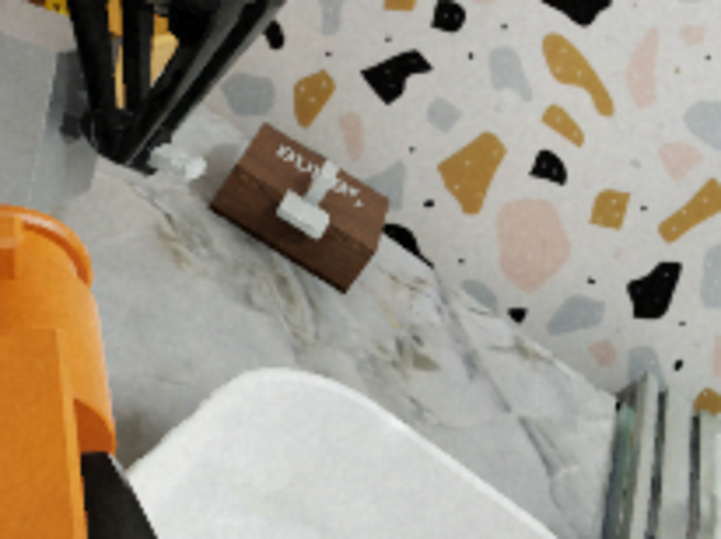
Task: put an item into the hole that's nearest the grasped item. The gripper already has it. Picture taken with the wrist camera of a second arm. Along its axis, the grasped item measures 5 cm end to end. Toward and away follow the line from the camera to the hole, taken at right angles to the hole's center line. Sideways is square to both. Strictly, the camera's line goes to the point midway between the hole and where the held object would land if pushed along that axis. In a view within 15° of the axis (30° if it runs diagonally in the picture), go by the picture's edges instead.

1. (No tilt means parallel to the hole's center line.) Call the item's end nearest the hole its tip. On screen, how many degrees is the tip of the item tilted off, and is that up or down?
2.6°, up
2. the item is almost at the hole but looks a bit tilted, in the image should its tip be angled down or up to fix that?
its tip should be angled down.
